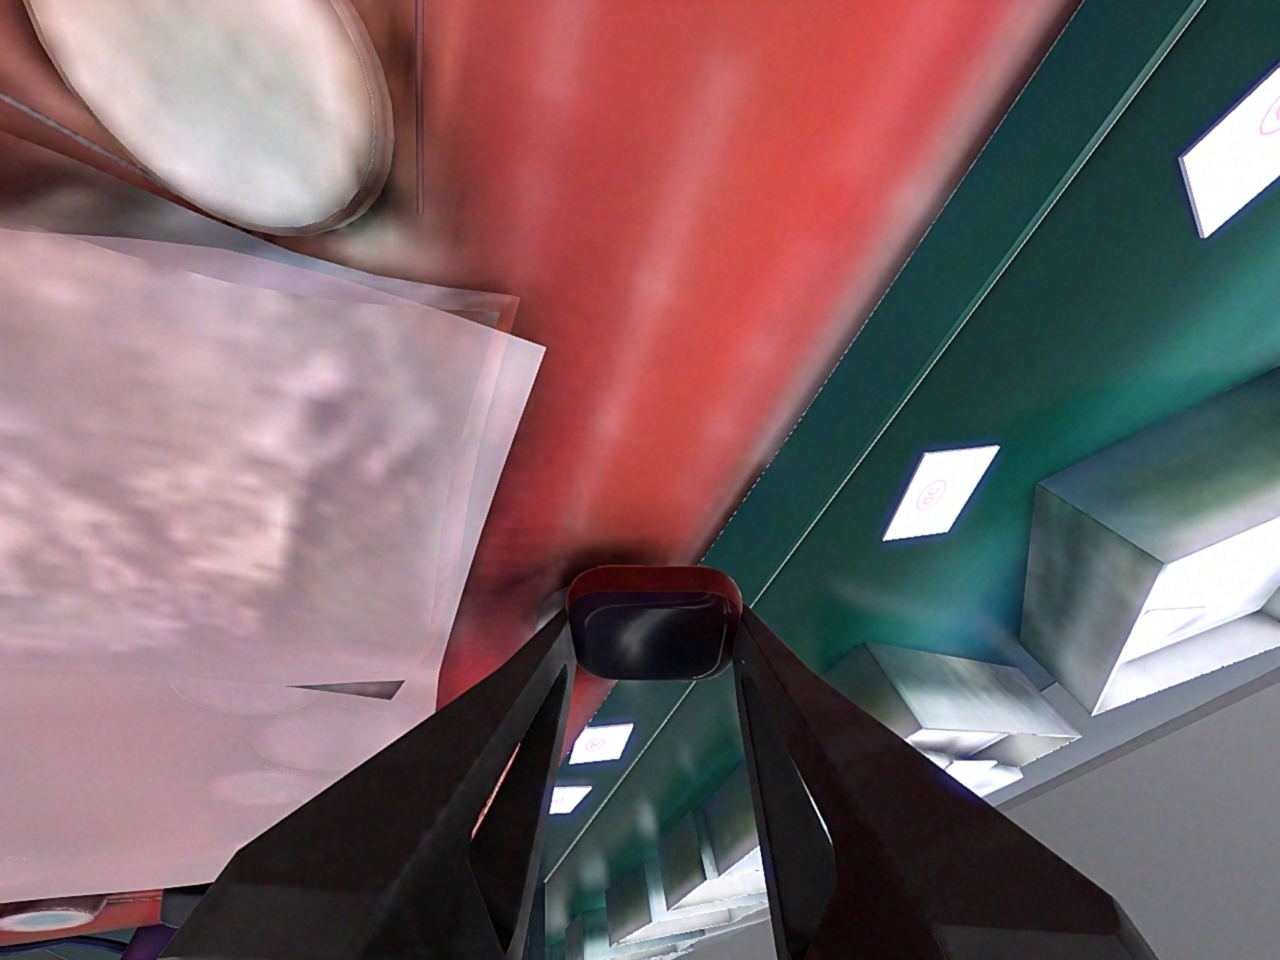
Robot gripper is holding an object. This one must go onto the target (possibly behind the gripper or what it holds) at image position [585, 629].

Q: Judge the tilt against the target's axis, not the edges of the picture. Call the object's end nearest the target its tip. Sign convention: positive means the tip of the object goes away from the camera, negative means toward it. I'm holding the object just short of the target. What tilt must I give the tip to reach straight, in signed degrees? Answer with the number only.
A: -2
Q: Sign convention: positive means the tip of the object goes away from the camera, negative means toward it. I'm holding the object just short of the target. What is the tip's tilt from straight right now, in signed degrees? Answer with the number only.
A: 2
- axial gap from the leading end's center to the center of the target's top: 7.4 mm
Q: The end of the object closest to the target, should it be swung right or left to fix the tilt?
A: It should be swung left.
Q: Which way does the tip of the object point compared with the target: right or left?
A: Right
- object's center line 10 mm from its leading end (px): [653, 639]
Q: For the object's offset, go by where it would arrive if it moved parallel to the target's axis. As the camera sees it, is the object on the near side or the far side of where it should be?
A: the near side
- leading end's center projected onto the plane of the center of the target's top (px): [648, 585]
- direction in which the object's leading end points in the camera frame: [0.02, -0.58, 0.81]
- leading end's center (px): [653, 606]
